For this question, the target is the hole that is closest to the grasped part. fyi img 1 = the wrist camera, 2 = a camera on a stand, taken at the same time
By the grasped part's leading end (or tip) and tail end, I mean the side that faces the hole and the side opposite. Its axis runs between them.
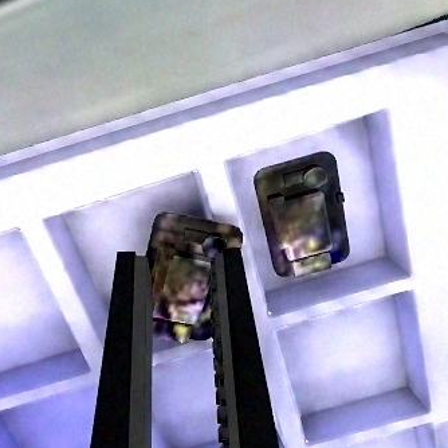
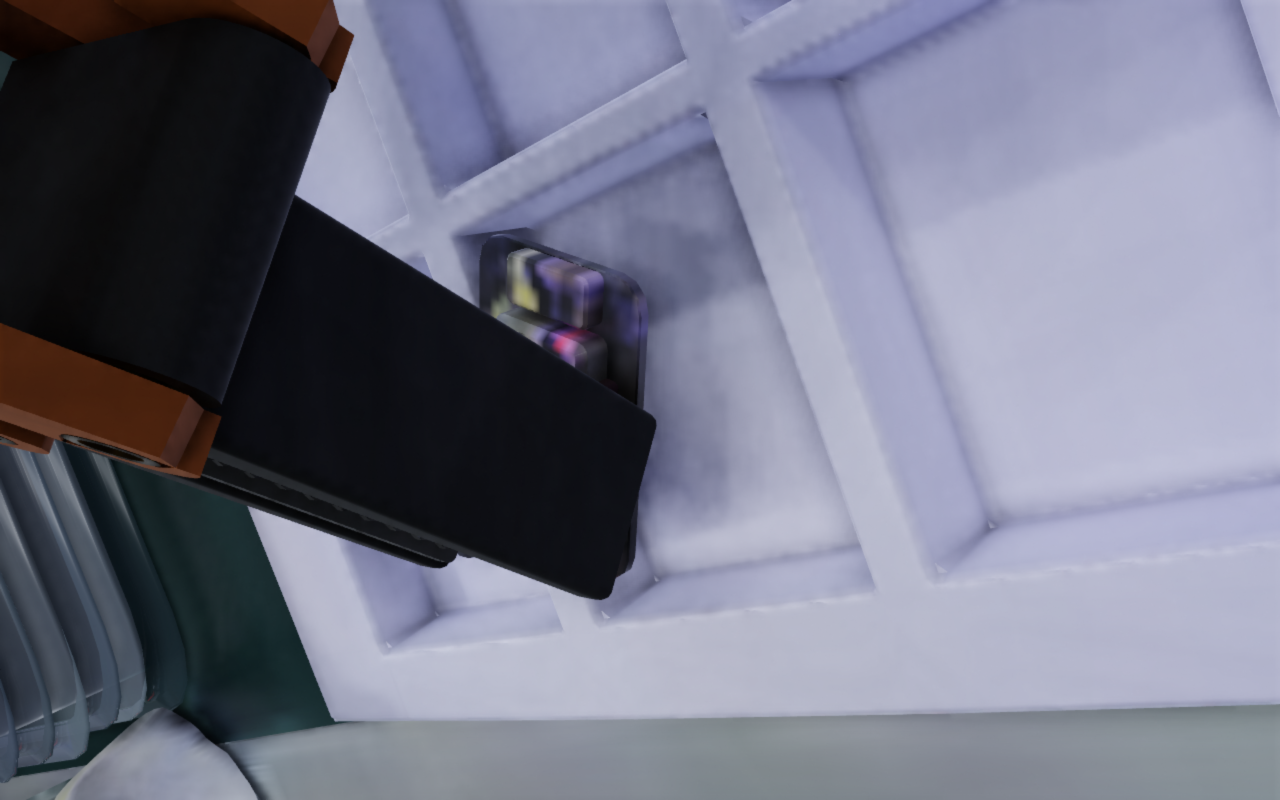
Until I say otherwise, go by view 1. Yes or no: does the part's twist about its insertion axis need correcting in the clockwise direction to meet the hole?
No

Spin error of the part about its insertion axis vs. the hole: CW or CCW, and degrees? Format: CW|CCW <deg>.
CW 31

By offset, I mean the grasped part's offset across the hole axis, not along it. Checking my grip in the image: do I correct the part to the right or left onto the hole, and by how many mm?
Left, 10.2 mm

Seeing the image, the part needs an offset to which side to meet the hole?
The left

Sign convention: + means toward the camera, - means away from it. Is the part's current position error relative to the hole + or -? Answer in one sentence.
The error is +.
